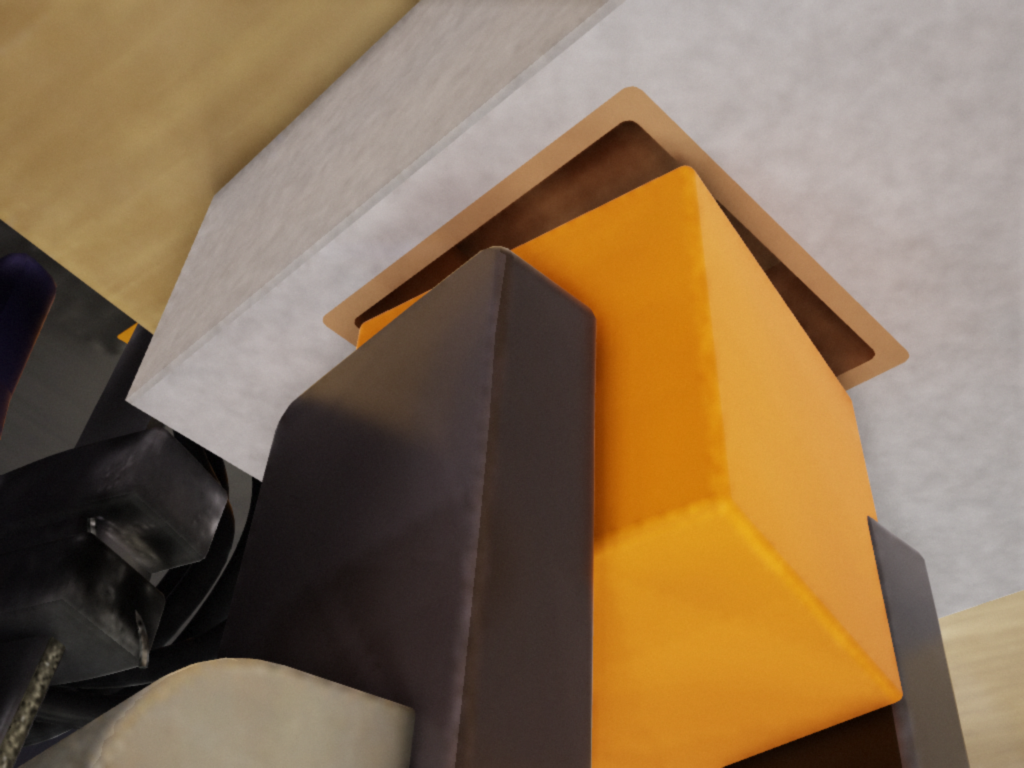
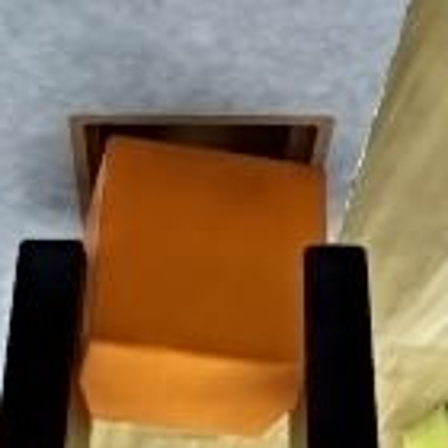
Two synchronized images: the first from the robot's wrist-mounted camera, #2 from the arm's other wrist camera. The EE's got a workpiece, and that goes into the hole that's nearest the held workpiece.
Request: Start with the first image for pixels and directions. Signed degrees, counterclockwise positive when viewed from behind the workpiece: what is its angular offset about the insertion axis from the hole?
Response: -11.2
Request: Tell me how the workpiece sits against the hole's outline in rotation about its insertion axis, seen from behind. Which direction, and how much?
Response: Clockwise, 11.2 degrees
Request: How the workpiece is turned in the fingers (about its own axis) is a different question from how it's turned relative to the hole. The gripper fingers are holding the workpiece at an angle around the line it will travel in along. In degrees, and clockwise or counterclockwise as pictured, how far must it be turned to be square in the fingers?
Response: 13.0 degrees, counterclockwise
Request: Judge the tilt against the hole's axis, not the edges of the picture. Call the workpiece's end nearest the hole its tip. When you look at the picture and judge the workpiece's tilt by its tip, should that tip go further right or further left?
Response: The tip should go further right.
